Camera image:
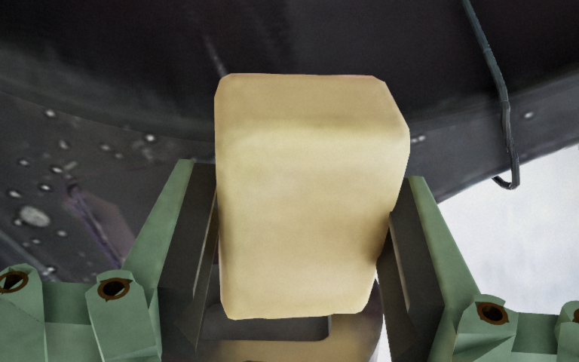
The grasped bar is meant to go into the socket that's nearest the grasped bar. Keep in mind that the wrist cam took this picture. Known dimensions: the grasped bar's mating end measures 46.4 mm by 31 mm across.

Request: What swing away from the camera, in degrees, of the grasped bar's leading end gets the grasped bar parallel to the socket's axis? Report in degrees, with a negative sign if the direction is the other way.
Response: -1

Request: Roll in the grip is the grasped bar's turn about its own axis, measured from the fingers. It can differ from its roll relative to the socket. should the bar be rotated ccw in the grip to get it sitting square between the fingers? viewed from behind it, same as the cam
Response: no

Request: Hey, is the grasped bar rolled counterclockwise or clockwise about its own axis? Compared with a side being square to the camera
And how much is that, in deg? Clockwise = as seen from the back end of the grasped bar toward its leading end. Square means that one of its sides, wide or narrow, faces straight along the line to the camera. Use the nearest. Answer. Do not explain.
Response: Counterclockwise, 13°

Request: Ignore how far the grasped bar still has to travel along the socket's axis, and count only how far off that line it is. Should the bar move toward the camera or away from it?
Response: away

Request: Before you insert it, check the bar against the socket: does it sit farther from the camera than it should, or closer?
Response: Closer

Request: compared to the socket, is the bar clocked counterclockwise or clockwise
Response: counterclockwise

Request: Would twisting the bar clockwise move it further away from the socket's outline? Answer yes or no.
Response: No

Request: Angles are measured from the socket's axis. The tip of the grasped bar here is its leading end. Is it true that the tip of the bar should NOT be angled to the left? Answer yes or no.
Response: yes

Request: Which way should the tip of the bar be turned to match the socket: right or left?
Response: Right

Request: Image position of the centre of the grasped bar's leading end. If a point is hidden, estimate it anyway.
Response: [290, 284]

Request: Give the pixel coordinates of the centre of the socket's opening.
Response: [261, 300]

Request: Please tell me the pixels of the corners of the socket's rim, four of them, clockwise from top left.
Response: [199, 263], [329, 265], [332, 341], [184, 339]

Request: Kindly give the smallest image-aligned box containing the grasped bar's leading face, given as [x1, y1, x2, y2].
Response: [224, 251, 362, 323]

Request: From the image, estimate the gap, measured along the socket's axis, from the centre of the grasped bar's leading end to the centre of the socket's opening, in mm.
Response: 8.9 mm

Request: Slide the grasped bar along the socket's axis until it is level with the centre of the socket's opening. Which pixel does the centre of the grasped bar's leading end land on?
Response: [291, 301]
